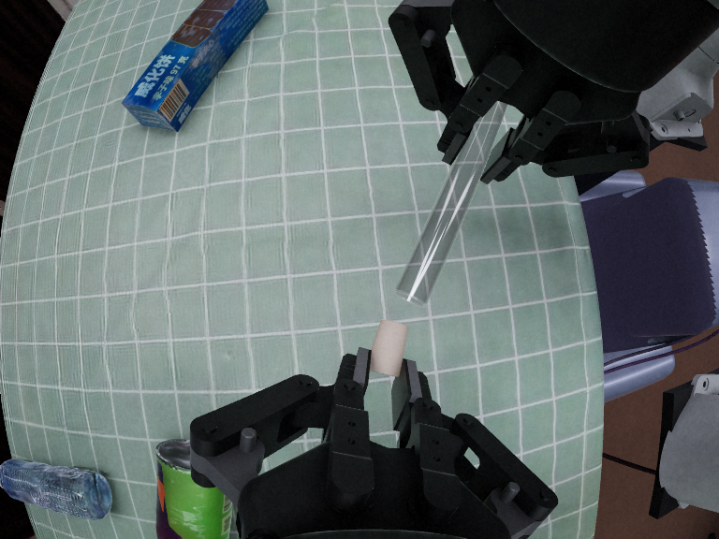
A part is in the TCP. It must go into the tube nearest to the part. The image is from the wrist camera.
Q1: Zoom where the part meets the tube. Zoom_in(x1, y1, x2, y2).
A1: zoom_in(340, 270, 470, 400)
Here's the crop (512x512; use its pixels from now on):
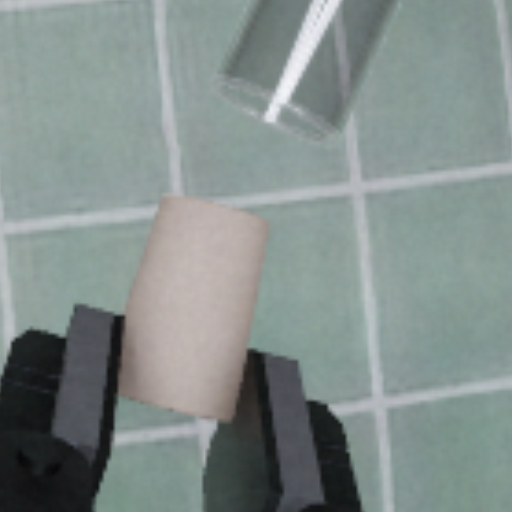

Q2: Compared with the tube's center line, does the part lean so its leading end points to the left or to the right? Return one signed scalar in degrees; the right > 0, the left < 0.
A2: -11

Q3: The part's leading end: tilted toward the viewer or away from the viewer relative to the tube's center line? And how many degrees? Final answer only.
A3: 1 degree away

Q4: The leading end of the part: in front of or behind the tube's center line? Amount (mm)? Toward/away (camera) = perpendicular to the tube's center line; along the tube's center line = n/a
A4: Unclear from this view: somewhere between 5.0 mm in front and 8.0 mm behind. A closer look or another angle would help.

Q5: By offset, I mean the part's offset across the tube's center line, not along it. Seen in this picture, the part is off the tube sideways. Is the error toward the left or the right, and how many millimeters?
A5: Toward the left, 1.5 mm

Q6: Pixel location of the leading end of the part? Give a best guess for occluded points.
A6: [216, 208]

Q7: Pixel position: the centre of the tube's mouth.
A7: [272, 115]

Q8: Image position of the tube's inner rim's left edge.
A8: [215, 88]

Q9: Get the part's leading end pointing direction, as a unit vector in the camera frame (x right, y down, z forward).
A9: [0.26, -0.94, 0.22]

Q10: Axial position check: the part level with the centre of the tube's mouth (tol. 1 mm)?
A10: no

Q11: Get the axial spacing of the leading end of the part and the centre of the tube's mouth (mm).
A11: 14.2

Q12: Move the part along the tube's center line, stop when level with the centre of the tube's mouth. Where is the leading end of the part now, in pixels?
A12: [260, 114]
